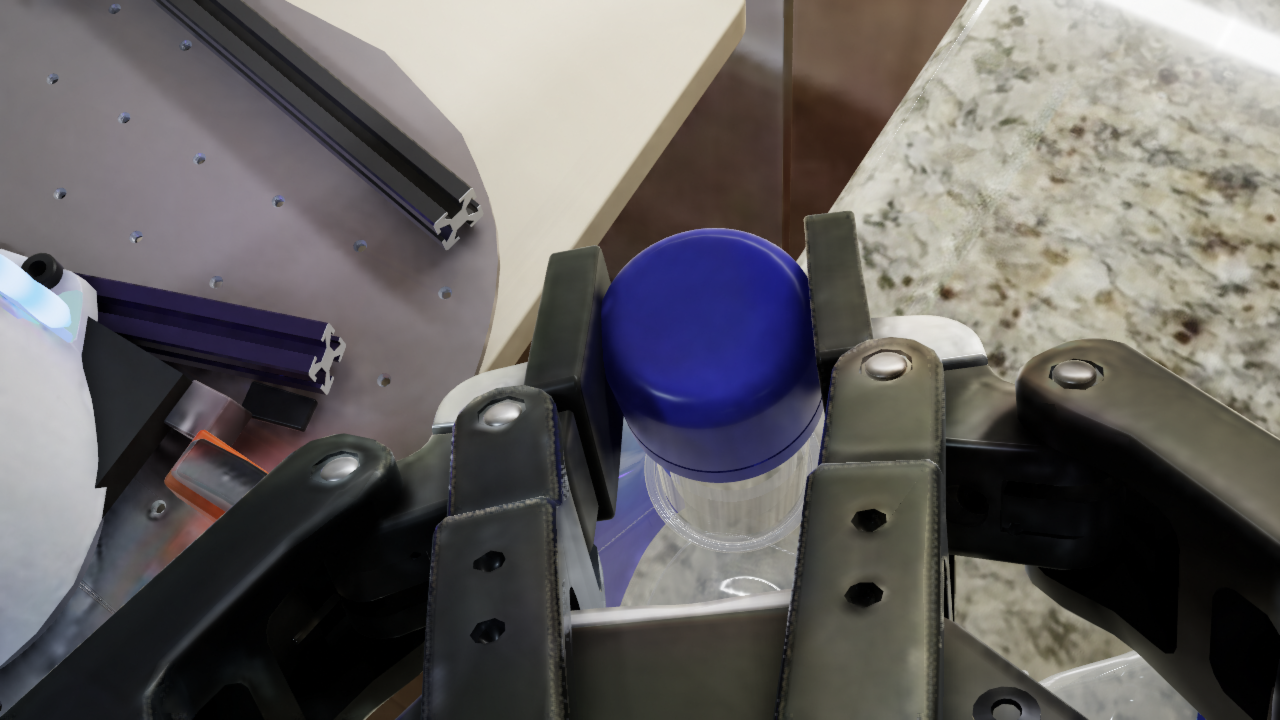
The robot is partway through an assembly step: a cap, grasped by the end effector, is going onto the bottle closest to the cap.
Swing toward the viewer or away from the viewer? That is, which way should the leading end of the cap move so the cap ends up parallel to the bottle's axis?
Away

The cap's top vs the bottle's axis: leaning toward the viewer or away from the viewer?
Away

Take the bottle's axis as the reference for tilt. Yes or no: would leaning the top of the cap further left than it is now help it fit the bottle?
no

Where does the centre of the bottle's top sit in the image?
[729, 424]

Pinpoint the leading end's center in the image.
[723, 389]

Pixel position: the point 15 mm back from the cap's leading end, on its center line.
[710, 339]

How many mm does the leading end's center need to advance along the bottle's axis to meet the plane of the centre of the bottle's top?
14.4 mm

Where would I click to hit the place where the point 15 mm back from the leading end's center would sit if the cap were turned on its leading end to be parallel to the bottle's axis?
[719, 348]

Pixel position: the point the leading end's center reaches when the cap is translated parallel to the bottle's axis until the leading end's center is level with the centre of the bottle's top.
[727, 422]
